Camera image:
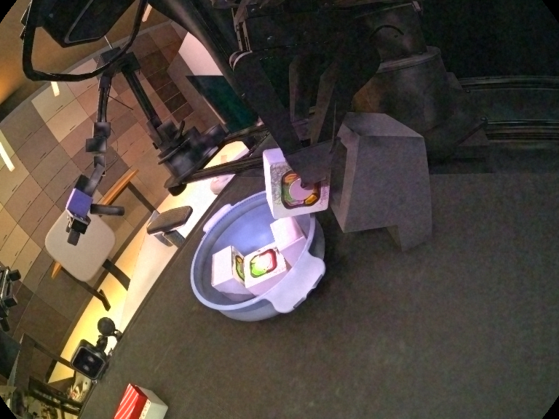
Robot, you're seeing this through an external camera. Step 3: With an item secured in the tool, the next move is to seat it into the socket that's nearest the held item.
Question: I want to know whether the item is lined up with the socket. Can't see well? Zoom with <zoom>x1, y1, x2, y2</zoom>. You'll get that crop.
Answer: <zoom>250, 110, 380, 240</zoom>
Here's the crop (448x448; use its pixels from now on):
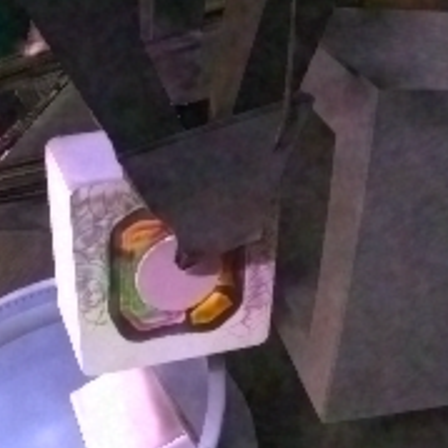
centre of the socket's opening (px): (299, 211)
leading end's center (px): (252, 229)
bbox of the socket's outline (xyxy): [270, 81, 337, 343]
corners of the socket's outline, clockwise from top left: (286, 81), (337, 134), (309, 343), (270, 270)
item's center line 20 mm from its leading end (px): (153, 244)
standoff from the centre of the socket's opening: 6.1 mm
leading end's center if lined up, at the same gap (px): (267, 213)
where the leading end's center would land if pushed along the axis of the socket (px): (282, 227)
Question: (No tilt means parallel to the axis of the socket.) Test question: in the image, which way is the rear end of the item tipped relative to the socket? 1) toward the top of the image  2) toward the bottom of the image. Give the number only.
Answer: 2
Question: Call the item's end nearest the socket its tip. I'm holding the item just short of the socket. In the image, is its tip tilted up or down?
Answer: Up
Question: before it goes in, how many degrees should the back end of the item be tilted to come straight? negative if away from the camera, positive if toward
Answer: -5.4°
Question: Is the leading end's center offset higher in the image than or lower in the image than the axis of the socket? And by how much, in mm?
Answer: 2.6 mm lower
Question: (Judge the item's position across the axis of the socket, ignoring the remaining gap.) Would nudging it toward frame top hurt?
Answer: No
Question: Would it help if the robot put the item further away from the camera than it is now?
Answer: No
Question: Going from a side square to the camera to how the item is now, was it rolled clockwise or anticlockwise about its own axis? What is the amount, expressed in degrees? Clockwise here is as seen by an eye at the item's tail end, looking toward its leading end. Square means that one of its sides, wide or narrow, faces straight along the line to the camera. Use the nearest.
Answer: 31.6° clockwise
